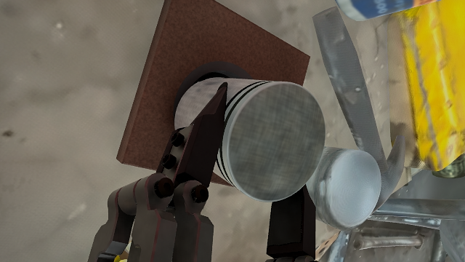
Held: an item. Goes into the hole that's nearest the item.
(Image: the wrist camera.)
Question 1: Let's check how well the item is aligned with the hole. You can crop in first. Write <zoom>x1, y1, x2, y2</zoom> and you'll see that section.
<zoom>120, 0, 360, 240</zoom>
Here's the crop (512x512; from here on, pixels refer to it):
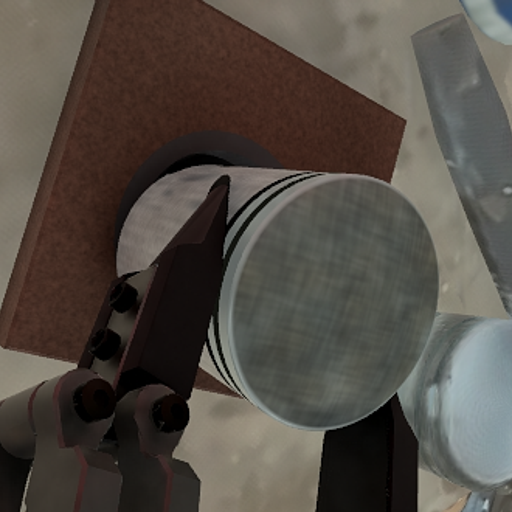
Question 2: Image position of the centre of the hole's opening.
(219, 242)
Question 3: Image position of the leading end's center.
(205, 257)
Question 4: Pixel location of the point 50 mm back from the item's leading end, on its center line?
(295, 289)
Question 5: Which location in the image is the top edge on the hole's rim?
(226, 151)
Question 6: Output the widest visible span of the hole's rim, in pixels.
182 px
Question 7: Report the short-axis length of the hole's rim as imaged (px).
159 px
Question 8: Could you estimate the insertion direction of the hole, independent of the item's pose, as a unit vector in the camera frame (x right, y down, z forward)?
[-0.52, -0.08, 0.85]
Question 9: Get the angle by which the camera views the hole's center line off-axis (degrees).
29.4 degrees
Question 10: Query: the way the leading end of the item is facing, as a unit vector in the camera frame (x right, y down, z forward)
[-0.48, -0.18, 0.86]
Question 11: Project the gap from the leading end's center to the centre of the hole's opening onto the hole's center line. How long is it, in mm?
7.3 mm
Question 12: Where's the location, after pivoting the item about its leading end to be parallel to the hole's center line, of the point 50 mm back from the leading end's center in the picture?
(303, 268)
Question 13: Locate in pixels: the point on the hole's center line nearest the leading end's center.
(230, 243)
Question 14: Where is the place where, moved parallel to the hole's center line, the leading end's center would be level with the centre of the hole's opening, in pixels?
(194, 256)
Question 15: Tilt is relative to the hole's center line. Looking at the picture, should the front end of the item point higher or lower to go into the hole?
lower
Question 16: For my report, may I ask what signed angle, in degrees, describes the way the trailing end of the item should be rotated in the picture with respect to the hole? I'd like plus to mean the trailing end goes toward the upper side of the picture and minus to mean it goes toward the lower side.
+6.1°
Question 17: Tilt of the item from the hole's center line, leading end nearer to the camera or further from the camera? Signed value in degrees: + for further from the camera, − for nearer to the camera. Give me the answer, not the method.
1.9
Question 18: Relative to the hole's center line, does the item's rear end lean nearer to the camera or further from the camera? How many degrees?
Nearer, 1.9 degrees
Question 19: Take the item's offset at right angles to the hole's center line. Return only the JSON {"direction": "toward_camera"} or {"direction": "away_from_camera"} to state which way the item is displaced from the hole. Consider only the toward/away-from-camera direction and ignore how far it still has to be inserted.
{"direction": "toward_camera"}
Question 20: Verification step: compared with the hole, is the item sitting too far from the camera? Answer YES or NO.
NO
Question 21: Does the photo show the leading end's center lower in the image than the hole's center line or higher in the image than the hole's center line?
Lower
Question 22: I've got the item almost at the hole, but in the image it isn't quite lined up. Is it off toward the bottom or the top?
bottom
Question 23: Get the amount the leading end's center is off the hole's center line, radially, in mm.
10.0 mm
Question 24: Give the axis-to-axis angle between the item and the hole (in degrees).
6.3 degrees
